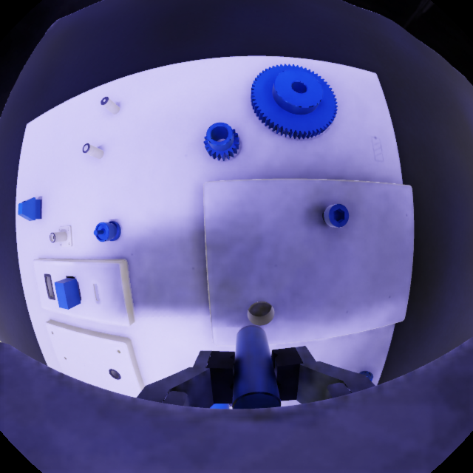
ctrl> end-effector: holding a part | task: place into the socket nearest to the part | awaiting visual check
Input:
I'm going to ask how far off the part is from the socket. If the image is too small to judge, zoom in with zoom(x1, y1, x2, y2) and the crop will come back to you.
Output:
zoom(160, 270, 340, 450)
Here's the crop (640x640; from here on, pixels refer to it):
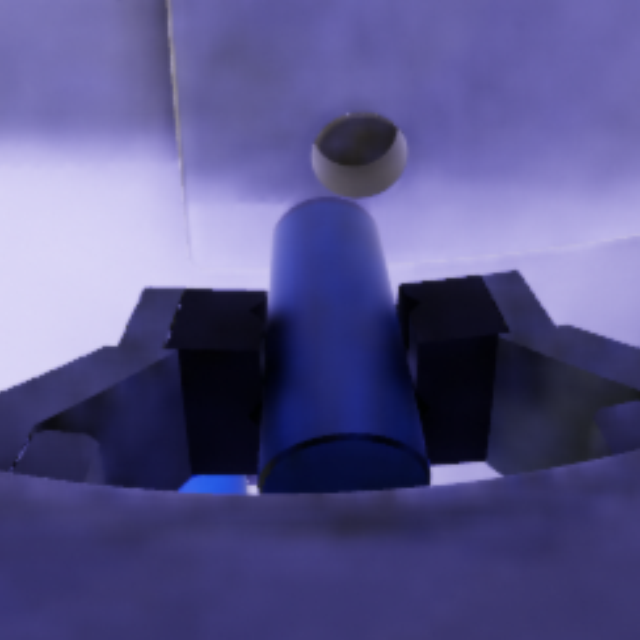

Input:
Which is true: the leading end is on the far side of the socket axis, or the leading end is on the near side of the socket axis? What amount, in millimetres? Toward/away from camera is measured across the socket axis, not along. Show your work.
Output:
Leading end at (326, 241), socket at (359, 156)
Gap along the axis ≈ 22.6 mm
Pushed straight in, it lands at (322, 177)
Its miss has a component of 15.8 px to the far side
Scale that way ≈ 5.01 px/mm
Offset = 15.8 / 5.01 = 3.2 mm
=> far side, 3.2 mm

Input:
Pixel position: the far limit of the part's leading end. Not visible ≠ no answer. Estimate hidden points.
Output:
(331, 285)

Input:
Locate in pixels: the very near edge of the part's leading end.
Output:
(320, 195)

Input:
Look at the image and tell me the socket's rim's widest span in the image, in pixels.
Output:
95 px

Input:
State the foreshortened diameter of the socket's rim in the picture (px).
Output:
84 px

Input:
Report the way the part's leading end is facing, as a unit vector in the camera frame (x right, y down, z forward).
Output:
[0.03, -0.05, 1.00]
